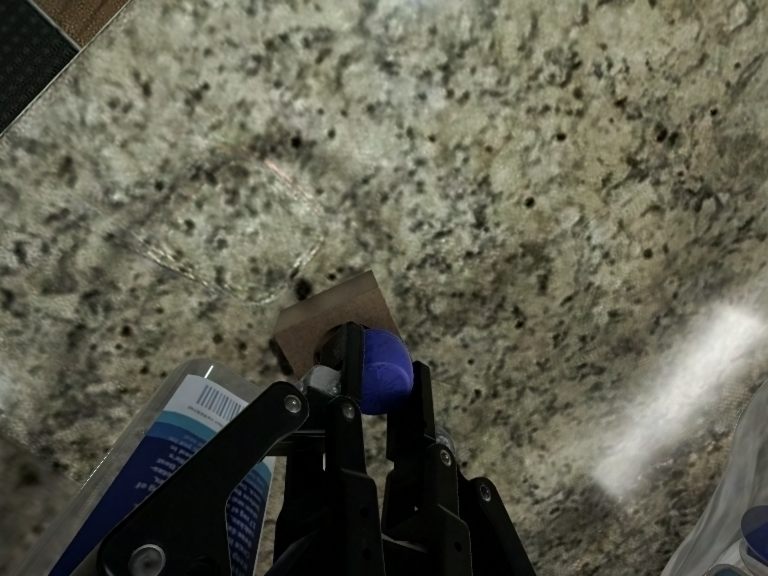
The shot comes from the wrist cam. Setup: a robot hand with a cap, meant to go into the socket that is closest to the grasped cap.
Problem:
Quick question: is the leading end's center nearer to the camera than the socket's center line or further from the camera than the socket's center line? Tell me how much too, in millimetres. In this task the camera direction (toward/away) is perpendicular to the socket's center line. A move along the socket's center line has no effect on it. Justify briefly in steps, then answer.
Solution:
Leading end at (371, 356), socket at (350, 357)
Gap along the axis ≈ 3.2 mm
Pushed straight in, it lands at (370, 353)
Its miss has a component of 0.6 px nearer to the camera
Scale that way ≈ 2.06 px/mm
Offset = 0.6 / 2.06 = 0.3 mm
So: 0.3 mm nearer

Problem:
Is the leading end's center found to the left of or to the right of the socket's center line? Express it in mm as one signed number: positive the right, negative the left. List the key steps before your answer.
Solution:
Leading end at (371, 356), socket at (350, 357)
Gap along the axis ≈ 3.2 mm
Pushed straight in, it lands at (370, 353)
Its miss has a component of 21.2 px to the right
Scale that way ≈ 2.27 px/mm
Offset = 21.2 / 2.27 = 9.3 mm
So: 9.3

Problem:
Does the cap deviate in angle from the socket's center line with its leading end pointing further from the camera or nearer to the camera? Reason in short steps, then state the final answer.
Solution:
If it were straight, the cap would be seen about 26° from end-on
It's seen about 35° from end-on
Its back end leans 35 - 26 = 9° further from the camera, so its leading end points nearer to the camera
So: nearer

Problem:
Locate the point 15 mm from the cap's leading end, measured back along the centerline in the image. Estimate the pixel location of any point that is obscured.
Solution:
(375, 377)

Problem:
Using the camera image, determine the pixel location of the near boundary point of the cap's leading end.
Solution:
(367, 327)

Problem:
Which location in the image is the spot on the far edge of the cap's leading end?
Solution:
(375, 383)

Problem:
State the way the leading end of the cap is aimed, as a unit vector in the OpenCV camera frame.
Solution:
[-0.15, -0.42, 0.89]

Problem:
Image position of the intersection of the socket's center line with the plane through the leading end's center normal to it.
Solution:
(350, 360)

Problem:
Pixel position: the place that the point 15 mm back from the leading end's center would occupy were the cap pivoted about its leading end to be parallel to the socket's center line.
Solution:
(375, 372)

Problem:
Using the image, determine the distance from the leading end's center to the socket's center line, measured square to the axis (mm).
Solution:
9.4
